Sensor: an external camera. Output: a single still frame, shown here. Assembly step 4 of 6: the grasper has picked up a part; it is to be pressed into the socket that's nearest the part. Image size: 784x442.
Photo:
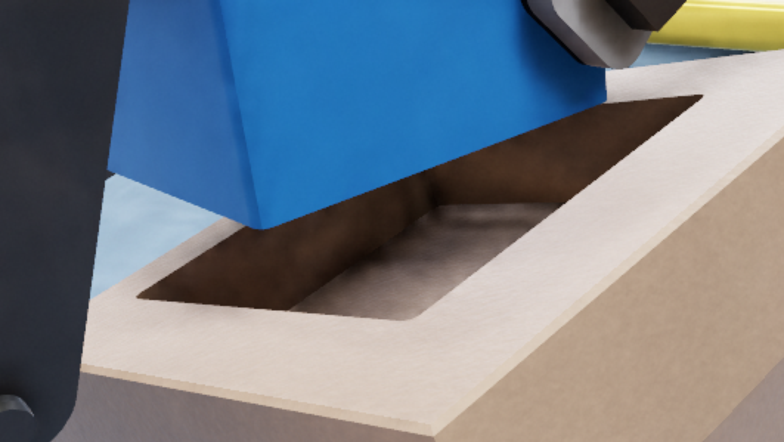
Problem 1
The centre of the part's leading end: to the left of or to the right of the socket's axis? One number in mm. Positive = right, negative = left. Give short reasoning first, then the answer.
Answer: Leading end at [324, 127], socket at [408, 199]
Gap along the axis ≈ 12.1 mm
Pushed straight in, it lands at [352, 195]
Its miss has a component of 51.1 px left
Scale that way ≈ 6.36 px/mm
Offset = 51.1 / 6.36 = 8.0 mm
=> -8.0

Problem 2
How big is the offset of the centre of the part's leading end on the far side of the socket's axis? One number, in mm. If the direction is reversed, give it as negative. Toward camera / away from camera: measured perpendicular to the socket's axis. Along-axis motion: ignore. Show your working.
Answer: Leading end at [324, 127], socket at [408, 199]
Gap along the axis ≈ 12.1 mm
Pushed straight in, it lands at [352, 195]
Its miss has a component of 24.6 px to the far side
Scale that way ≈ 1.79 px/mm
Offset = 24.6 / 1.79 = 13.7 mm
=> 13.7

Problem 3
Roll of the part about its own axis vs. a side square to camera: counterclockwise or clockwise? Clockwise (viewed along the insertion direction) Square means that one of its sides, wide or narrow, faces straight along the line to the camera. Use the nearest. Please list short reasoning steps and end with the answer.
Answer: Across its leading end, its midline runs from [148, 186] to [475, 76]
Square to the camera, that would run from [127, 158] to [522, 95]
So it's rolled about 32° counterclockwise
=> Counterclockwise

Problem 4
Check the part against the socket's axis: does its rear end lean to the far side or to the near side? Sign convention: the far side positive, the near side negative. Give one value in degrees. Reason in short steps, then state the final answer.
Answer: If it were straight, the part would be seen about 78° from end-on
It's seen about 74° from end-on
Its rear end leans 78 - 74 = 4° to the near side, so its leading end points to the far side
=> -4

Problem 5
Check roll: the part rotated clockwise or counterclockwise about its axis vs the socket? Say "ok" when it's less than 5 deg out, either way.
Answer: Clockwise

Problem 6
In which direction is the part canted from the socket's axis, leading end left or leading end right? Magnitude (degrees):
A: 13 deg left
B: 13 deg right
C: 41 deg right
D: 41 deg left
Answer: A

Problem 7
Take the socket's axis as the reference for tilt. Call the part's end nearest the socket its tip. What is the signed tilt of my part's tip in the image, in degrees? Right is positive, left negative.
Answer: -13°

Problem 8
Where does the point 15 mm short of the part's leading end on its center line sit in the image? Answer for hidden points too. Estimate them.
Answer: [309, 33]

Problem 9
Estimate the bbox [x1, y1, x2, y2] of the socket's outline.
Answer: [131, 93, 708, 321]

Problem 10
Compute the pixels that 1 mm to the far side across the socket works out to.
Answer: 1.9

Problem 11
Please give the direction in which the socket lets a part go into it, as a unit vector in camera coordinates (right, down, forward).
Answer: [0.35, 0.86, 0.36]

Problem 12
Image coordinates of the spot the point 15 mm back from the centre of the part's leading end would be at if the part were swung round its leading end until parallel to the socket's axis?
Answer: [289, 37]
